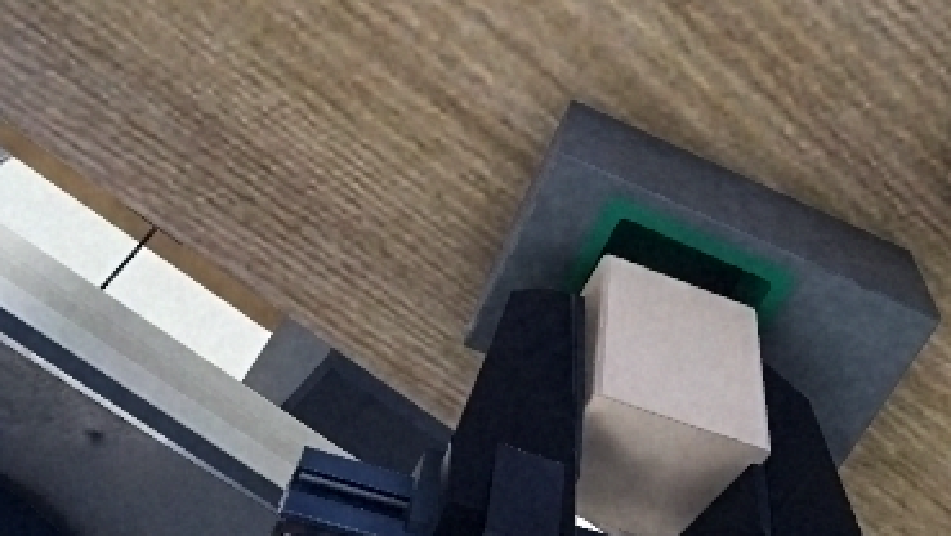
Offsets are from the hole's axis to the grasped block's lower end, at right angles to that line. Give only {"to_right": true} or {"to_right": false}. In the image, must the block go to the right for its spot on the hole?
{"to_right": true}
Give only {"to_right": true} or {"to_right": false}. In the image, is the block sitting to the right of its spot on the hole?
{"to_right": false}
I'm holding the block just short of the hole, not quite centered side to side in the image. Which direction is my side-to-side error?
Leftward.
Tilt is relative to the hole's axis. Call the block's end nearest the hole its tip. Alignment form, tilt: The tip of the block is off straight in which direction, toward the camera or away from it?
The tip is off straight by 13° toward the camera.
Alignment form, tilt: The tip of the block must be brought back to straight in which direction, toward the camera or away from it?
The tip must be brought back 13° away from the camera.
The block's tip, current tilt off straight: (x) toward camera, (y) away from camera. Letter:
x
